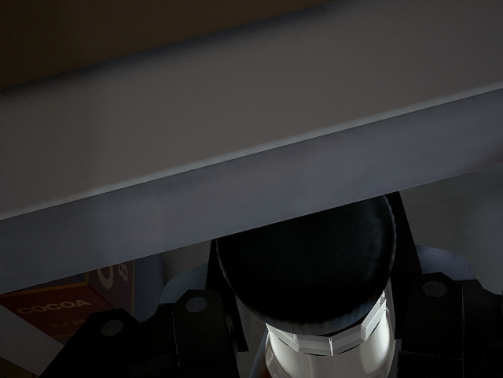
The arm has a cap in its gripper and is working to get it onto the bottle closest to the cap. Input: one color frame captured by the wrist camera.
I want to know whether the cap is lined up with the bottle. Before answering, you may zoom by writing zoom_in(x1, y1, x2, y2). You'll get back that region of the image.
zoom_in(180, 118, 440, 378)
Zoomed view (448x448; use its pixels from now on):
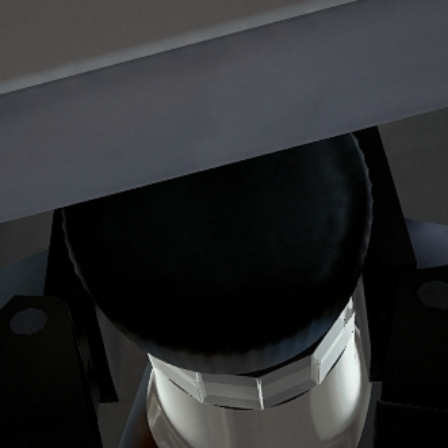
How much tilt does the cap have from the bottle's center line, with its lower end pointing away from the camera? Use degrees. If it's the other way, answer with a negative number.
+7.7
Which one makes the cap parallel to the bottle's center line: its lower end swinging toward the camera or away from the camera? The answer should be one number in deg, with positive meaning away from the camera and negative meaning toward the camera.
-7.7
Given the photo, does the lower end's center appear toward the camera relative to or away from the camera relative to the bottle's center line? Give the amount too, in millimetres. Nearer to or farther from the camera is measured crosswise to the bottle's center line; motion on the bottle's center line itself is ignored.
2.8 mm away
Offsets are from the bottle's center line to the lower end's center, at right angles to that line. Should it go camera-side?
Yes.
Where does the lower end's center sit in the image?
(220, 229)
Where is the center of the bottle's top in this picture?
(239, 270)
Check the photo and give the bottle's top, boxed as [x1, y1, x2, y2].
[124, 167, 358, 386]
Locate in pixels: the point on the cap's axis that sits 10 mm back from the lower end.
(216, 207)
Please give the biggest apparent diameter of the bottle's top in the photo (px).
237
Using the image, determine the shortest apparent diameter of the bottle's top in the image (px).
219
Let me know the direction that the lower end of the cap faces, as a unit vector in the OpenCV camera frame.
[0.15, 0.39, 0.91]
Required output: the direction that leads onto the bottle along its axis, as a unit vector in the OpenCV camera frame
[0.15, 0.51, 0.85]
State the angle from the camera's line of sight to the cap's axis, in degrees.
17.2
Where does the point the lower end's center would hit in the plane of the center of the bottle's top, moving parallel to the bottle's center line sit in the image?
(225, 254)
